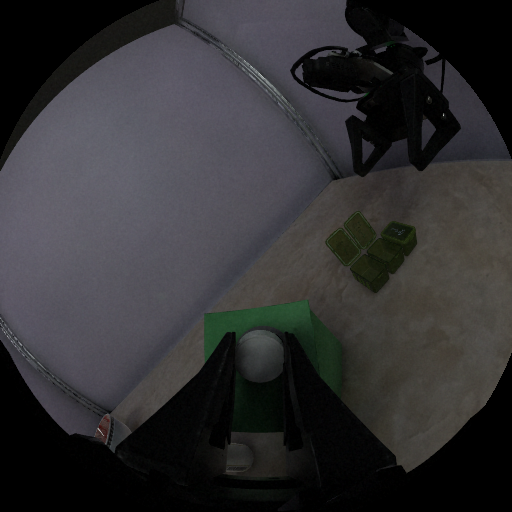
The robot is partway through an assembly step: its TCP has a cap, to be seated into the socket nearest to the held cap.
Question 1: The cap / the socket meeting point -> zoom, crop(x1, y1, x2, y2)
crop(210, 320, 310, 420)
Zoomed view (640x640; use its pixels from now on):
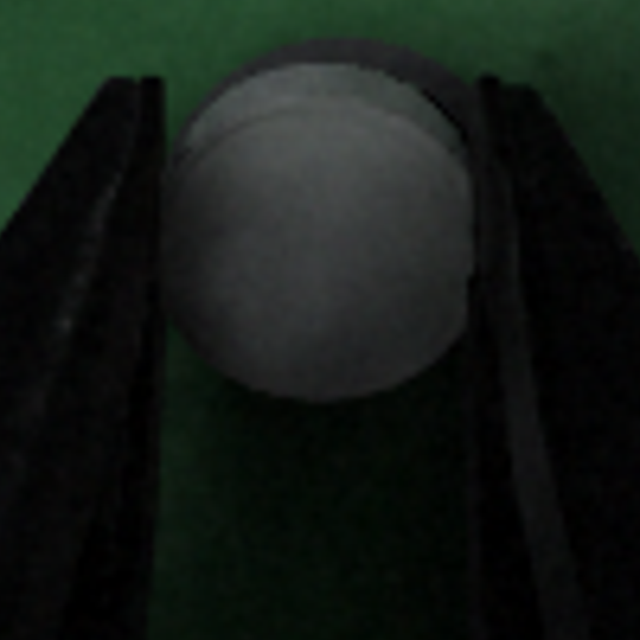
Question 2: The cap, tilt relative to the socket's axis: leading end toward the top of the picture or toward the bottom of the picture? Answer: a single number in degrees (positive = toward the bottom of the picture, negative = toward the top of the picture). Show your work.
Leading end at [322, 209]
10 mm back along its center line: [320, 246]
If it were straight, that would be at [298, 207]
The difference has a component of 38.7 px toward the bottom of the picture
At about 11.42 px/mm, that's 38.7 / 11.42 = 3.4 mm
Its tail end leans asin(3.4 / 10) = 20° that way, so its leading end points toward the top of the picture
So: -20
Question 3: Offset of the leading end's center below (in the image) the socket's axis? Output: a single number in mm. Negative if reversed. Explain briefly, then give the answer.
Leading end at [322, 209], socket at [335, 215]
Gap along the axis ≈ 7.2 mm
Pushed straight in, it lands at [337, 210]
Its miss has a component of 4.2 px toward the top of the picture
Scale that way ≈ 9.86 px/mm
Offset = 4.2 / 9.86 = 0.4 mm
So: -0.4
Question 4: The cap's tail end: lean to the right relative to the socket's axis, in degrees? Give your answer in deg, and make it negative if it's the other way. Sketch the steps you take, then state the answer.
Leading end at [322, 209]
10 mm back along its center line: [320, 246]
If it were straight, that would be at [298, 207]
The difference has a component of 20.4 px to the right
At about 11.7 px/mm, that's 20.4 / 11.7 = 1.7 mm
Its tail end leans asin(1.7 / 10) = 10° that way, so its leading end points to the left
So: 10
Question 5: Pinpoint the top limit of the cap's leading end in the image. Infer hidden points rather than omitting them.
[320, 62]
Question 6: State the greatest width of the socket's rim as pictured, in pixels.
307
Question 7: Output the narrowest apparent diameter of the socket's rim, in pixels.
296
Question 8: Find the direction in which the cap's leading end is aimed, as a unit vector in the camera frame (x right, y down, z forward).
[0.03, 0.19, 0.98]
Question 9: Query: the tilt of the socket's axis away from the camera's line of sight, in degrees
11
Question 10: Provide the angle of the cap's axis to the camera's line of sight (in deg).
19
